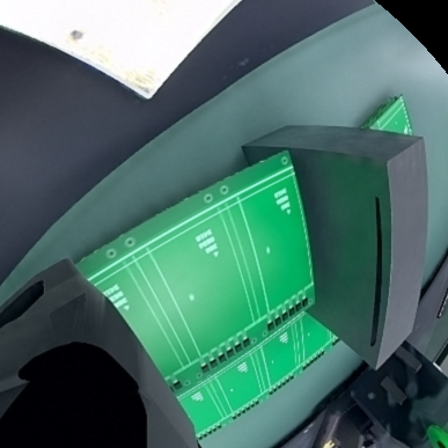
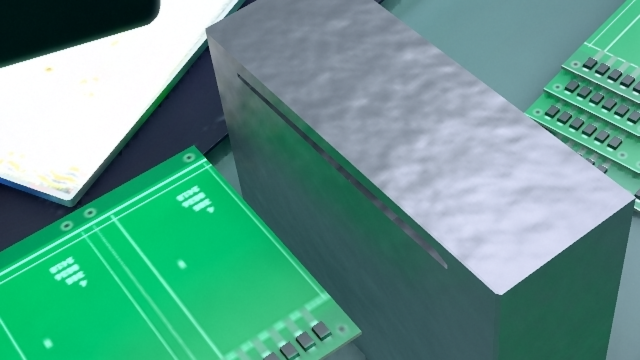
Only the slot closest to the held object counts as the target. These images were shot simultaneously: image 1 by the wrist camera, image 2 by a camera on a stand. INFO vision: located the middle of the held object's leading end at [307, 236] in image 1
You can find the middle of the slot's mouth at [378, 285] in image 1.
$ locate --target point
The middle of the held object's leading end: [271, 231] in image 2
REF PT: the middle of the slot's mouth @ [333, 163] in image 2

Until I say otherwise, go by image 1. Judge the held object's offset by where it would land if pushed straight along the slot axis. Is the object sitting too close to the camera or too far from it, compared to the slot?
Too far
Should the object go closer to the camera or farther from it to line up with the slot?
Closer
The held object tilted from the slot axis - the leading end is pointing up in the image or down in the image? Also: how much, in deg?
1° down
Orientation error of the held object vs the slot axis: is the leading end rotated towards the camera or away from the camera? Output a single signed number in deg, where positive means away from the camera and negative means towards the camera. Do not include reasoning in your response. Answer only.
+2
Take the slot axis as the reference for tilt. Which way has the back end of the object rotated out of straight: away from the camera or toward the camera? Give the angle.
Toward the camera, 2°
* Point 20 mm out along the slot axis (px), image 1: [352, 309]
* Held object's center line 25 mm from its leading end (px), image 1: [268, 260]
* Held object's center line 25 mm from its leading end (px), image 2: [190, 280]
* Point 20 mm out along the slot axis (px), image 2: [264, 206]
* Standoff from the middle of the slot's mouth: 11.0 mm
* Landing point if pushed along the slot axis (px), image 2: [304, 210]
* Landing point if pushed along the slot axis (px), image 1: [321, 226]
